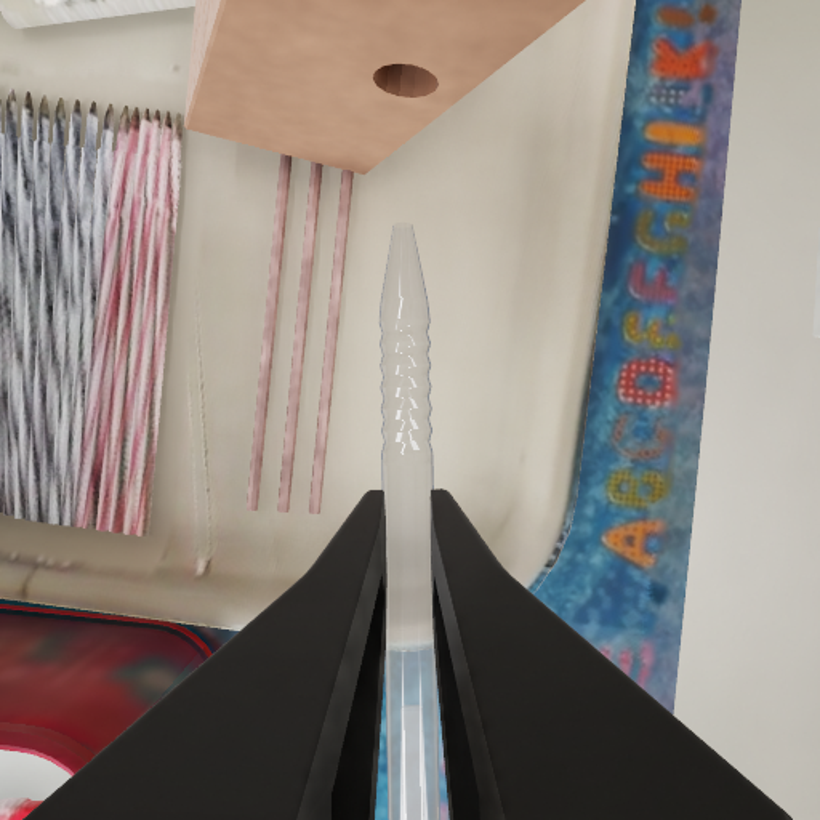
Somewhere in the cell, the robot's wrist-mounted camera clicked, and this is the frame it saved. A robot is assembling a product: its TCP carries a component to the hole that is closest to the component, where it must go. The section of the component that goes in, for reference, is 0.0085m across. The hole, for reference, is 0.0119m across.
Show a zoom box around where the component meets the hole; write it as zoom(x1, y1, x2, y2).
zoom(180, 0, 660, 480)
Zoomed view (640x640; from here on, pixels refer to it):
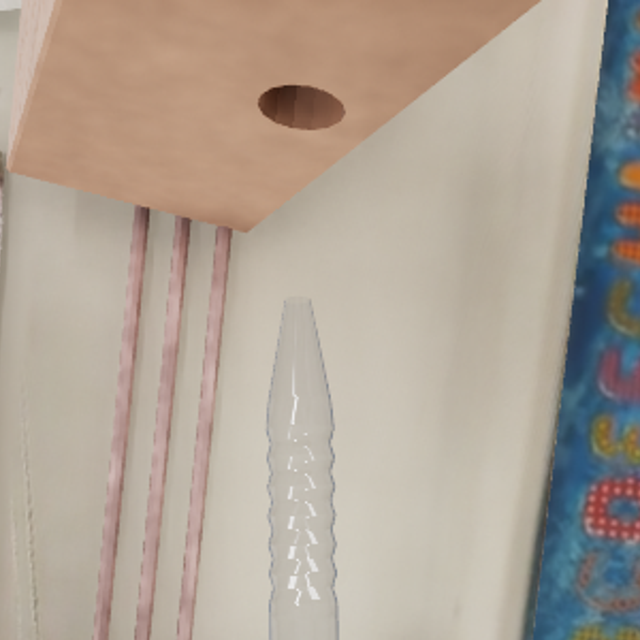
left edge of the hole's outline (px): (257, 103)
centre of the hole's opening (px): (301, 108)
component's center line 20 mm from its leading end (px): (300, 443)
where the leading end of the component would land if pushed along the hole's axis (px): (314, 124)
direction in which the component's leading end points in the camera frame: [-0.02, -1.00, 0.00]
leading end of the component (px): (297, 299)
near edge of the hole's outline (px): (303, 85)
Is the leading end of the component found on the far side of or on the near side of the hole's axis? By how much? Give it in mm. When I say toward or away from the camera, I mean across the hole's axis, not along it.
4 mm to the far side
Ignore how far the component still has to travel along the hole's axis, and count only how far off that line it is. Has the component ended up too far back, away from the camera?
Yes
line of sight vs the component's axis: 73.7°
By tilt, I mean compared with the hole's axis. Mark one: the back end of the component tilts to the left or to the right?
right
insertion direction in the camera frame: [0.10, -1.00, -0.01]
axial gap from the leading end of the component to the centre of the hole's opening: 24 mm
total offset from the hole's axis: 4 mm
